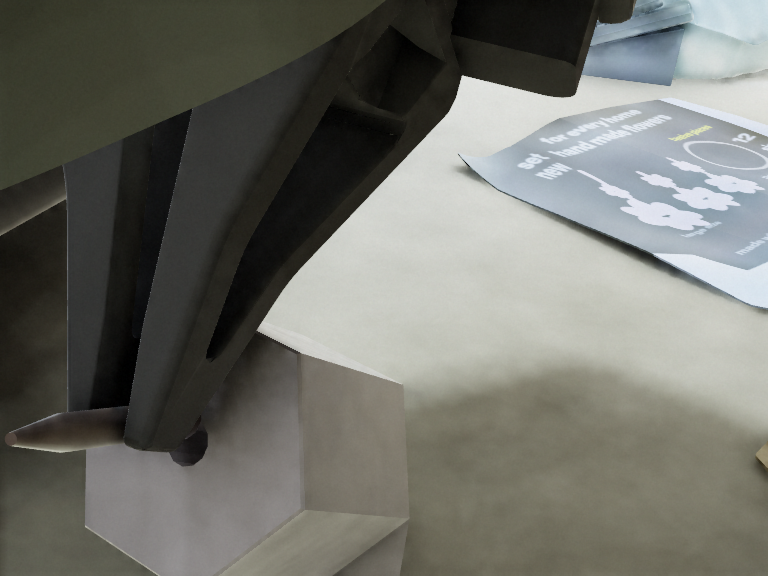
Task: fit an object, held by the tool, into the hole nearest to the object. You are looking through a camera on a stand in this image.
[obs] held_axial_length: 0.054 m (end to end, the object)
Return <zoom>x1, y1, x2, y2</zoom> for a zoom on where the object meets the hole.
<zoom>20, 310, 280, 570</zoom>
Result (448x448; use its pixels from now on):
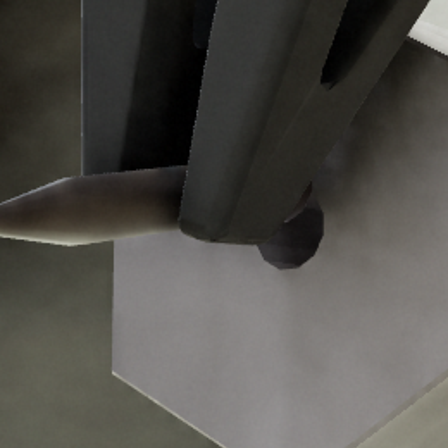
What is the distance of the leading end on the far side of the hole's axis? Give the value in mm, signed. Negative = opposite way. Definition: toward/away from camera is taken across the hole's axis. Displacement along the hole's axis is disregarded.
-0.7
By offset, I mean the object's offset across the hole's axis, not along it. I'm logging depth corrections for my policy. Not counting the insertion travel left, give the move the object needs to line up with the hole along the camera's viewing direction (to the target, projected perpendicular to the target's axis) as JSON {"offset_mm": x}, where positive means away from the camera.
{"offset_mm": 0.7}
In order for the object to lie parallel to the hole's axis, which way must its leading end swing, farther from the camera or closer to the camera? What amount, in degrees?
14.8 degrees closer
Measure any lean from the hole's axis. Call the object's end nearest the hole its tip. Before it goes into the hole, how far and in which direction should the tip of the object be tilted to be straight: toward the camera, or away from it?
14.8° toward the camera
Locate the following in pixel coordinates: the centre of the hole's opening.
(289, 227)
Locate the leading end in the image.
(282, 184)
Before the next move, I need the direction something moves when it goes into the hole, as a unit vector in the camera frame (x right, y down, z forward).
[0.44, 0.20, 0.88]
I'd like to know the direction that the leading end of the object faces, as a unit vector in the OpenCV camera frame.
[0.22, 0.06, 0.97]
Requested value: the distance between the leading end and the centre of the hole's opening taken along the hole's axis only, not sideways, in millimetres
3.3
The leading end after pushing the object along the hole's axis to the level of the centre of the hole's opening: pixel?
(303, 188)
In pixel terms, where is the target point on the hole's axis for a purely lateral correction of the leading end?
(268, 224)
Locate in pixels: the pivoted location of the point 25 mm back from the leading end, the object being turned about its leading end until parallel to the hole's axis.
(106, 151)
